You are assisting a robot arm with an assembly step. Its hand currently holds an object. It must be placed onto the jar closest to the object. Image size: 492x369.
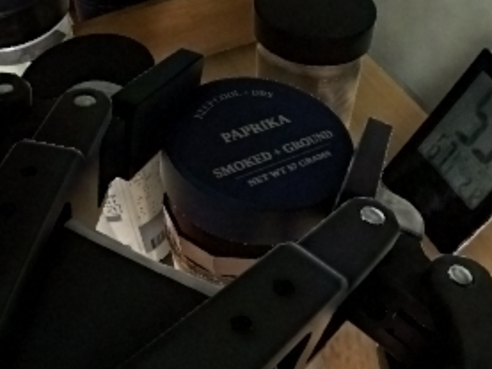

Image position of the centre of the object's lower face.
[253, 169]
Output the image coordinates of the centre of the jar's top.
[241, 190]
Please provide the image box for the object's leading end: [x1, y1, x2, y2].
[160, 109, 342, 245]
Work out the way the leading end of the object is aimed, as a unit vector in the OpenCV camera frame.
[-0.13, 0.65, 0.75]
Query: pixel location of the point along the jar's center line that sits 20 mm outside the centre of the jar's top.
[242, 142]
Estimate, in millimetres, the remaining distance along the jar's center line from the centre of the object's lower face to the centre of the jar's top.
6 mm
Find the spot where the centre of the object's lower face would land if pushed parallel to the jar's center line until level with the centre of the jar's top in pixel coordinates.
[252, 182]
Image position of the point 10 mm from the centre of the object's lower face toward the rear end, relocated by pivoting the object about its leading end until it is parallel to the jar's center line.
[253, 145]
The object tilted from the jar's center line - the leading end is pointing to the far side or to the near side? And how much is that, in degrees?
5° to the near side
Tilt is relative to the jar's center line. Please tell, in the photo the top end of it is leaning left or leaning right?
right
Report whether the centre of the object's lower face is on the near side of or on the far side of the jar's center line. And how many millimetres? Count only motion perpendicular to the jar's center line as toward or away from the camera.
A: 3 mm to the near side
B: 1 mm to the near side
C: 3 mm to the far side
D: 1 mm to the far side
C
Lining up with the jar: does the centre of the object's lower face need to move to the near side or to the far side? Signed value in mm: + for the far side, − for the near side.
-3
